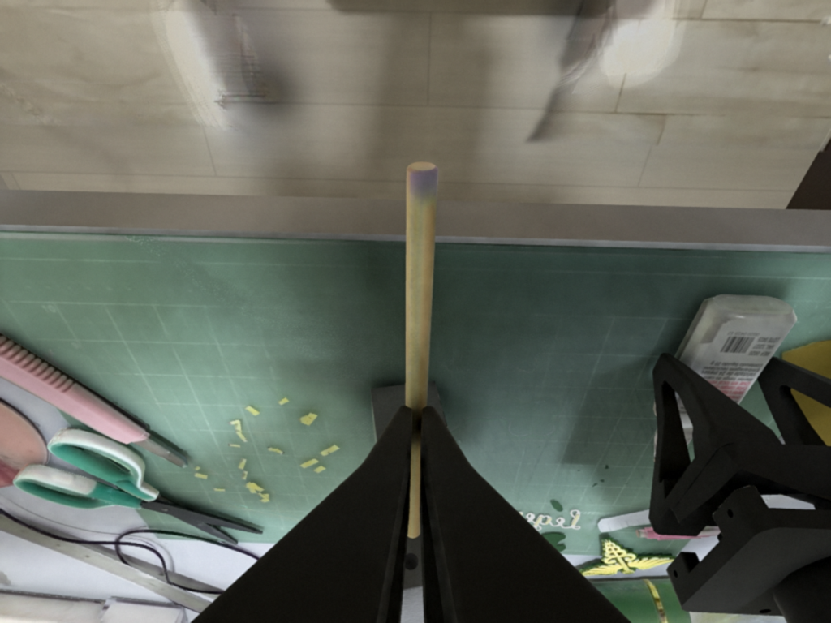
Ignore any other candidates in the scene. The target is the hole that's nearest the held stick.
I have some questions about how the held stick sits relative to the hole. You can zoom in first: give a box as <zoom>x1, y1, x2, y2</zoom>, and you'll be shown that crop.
<zoom>350, 450, 490, 590</zoom>
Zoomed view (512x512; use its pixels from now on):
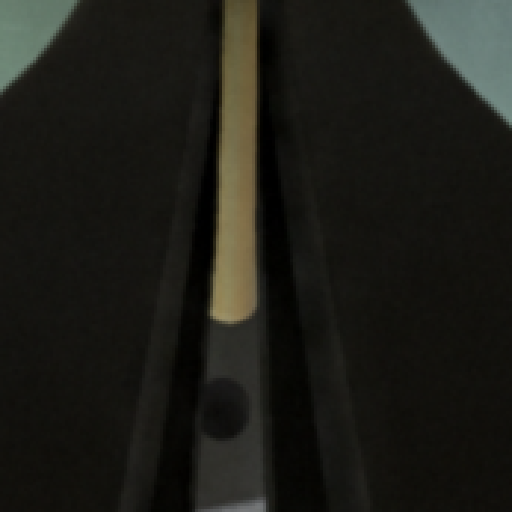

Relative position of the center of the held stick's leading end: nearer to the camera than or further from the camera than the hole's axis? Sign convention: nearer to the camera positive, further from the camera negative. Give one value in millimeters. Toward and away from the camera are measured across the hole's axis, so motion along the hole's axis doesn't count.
1.9

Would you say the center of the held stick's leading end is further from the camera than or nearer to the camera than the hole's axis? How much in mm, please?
Nearer, 1.9 mm
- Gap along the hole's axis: 29.2 mm

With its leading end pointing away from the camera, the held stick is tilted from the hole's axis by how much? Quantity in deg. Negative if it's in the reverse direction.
-0.4
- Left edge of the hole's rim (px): (193, 407)
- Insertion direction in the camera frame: [-0.01, 0.79, 0.61]

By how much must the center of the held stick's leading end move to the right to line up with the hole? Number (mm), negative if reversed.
-0.6

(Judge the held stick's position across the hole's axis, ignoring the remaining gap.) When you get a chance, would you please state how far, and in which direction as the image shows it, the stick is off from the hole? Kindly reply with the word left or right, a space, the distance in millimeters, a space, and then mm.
right 0.6 mm
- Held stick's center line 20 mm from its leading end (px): (233, 185)
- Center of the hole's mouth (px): (222, 408)
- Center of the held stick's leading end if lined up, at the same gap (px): (223, 275)
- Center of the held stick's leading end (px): (230, 296)
